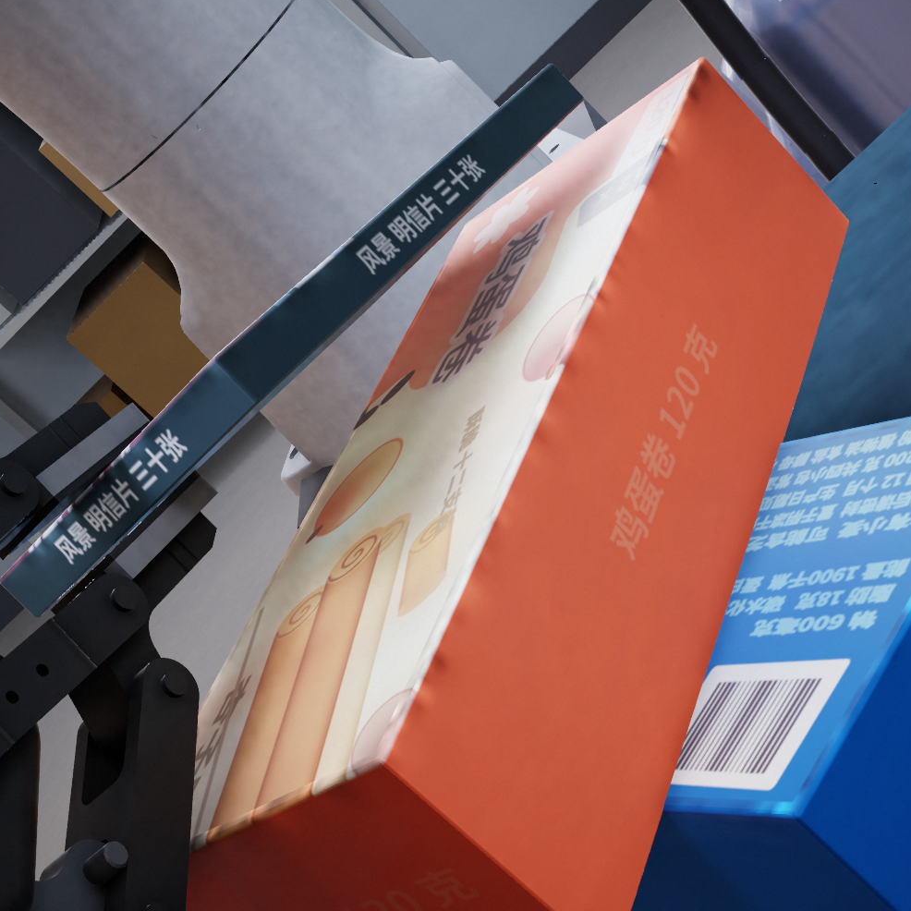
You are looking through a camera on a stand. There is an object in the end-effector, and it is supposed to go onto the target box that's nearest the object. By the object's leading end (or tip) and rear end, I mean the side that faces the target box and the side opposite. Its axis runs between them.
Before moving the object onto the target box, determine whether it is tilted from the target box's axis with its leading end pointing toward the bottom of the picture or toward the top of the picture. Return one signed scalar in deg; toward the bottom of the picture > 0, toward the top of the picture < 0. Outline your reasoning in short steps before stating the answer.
Leading end at (323, 347)
10 mm back along its center line: (292, 315)
If it were straight, that would be at (291, 317)
The difference has a component of 2.4 px toward the top of the picture
At about 4.44 px/mm, that's 2.4 / 4.44 = 0.5 mm
Its rear end leans asin(0.5 / 10) = 3° that way, so its leading end points toward the bottom of the picture
=> 3
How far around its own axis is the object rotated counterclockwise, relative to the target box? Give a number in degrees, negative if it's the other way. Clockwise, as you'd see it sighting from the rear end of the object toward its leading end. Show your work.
Across its leading end, its midline runs from (219, 448) to (443, 231)
Matched to the target box, that would run from (219, 448) to (443, 231)
So it's rolled about 0°
=> 0
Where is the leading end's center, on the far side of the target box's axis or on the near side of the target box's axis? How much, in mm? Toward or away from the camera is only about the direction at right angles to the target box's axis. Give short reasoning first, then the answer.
Leading end at (323, 347), target box at (432, 427)
Gap along the axis ≈ 22.6 mm
Pushed straight on, it lands at (393, 413)
Its miss has a component of 37.7 px to the far side
Scale that way ≈ 1.22 px/mm
Offset = 37.7 / 1.22 = 30.9 mm
=> far side, 30.9 mm
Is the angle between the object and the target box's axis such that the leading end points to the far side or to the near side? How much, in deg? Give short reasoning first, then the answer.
Leading end at (323, 347)
10 mm back along its center line: (292, 315)
If it were straight, that would be at (291, 317)
The difference has a component of 2.0 px to the far side
At about 0.88 px/mm, that's 2.0 / 0.88 = 2.3 mm
Its rear end leans asin(2.3 / 10) = 13° that way, so its leading end points to the near side
=> near side, 13°
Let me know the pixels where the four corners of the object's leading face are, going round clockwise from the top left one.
(34, 622), (258, 403), (587, 97), (368, 309)
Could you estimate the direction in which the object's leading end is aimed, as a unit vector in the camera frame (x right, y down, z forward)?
[0.69, 0.72, 0.07]
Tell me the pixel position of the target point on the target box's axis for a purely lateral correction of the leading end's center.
(358, 357)
